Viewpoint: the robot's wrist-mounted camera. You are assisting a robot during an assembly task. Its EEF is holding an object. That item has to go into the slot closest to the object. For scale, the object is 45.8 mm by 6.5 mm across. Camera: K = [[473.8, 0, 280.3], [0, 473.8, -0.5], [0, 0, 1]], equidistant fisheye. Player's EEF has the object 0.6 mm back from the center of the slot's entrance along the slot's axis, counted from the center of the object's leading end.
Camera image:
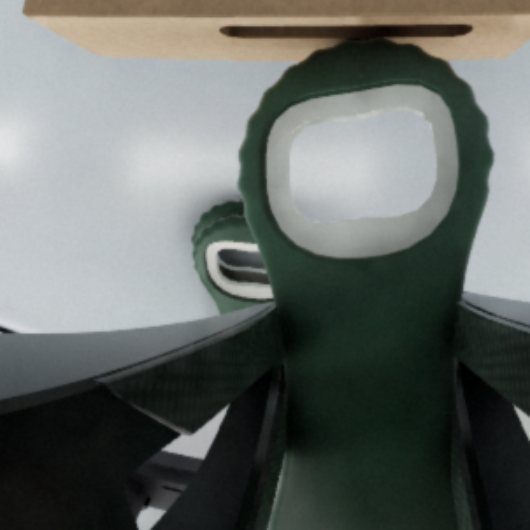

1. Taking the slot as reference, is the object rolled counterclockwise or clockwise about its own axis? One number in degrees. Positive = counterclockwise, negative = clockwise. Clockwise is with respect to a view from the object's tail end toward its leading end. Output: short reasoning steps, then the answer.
Across its leading end, its midline runs from (311, 50) to (385, 33)
Matched to the slot, that would run from (309, 45) to (386, 38)
So it's rolled about 16° counterclockwise
Answer: 16

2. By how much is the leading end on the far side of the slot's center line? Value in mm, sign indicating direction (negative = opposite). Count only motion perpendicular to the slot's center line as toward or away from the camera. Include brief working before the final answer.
Leading end at (348, 42), slot at (346, 31)
Gap along the axis ≈ 0.6 mm
Pushed straight in, it lands at (348, 38)
Its miss has a component of 6.9 px to the far side
Scale that way ≈ 1.5 px/mm
Offset = 6.9 / 1.5 = 4.6 mm
Answer: 4.6

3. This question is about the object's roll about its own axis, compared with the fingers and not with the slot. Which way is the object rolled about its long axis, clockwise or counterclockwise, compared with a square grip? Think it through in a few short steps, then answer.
Across its leading end, its midline runs from (311, 50) to (385, 33)
Square in the fingers, that would run from (309, 46) to (386, 37)
So it's rolled about 14° counterclockwise
Answer: counterclockwise

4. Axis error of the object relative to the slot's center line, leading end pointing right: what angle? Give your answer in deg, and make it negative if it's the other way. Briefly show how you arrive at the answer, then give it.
Leading end at (348, 42)
50 mm back along its center line: (372, 315)
If it were straight, that would be at (342, 305)
The difference has a component of 28.6 px right
At about 5.9 px/mm, that's 28.6 / 5.9 = 4.8 mm
Its tail end leans asin(4.8 / 50) = 6° that way, so its leading end points left
Answer: -6

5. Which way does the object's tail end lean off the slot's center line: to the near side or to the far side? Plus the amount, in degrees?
near side, 12°

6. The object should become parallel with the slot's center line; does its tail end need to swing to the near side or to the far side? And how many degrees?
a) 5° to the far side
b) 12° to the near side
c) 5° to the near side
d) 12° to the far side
d

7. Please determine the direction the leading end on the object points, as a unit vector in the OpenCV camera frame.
[-0.03, -0.84, 0.55]

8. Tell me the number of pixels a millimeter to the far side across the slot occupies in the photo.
1.6
